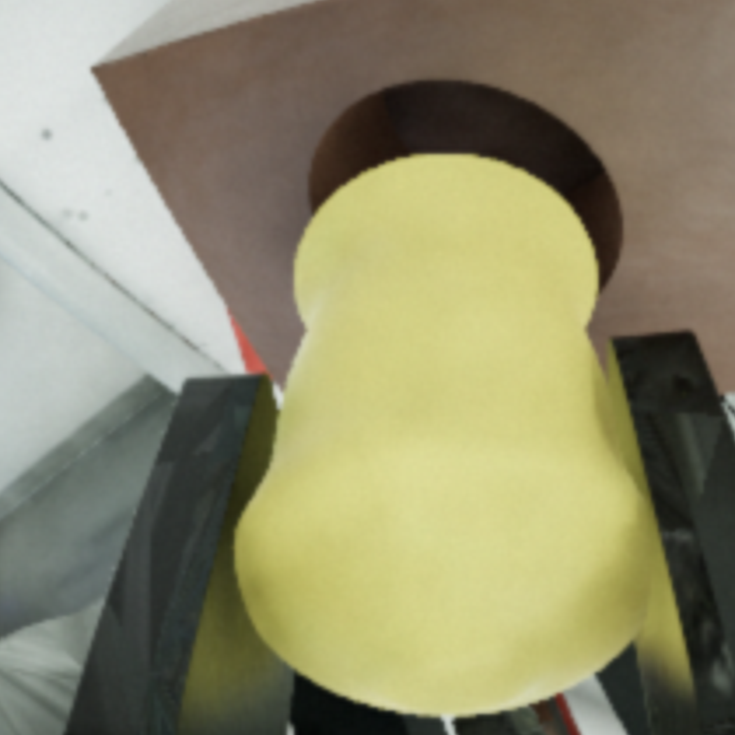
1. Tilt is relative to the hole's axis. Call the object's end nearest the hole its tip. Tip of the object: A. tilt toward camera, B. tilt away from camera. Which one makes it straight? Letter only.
A
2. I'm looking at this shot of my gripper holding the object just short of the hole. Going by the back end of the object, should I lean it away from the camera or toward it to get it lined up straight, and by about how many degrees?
Away from the camera, 12°
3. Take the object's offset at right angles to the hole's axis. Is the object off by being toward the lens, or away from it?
Away from the lens, 4.6 mm.
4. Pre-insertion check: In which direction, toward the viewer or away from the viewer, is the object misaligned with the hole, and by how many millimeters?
Away from the viewer, 4.6 mm
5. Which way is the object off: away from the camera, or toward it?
away
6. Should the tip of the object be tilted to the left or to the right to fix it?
The tip should be tilted to the right.
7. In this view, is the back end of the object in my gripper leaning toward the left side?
No
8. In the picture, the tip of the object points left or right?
left
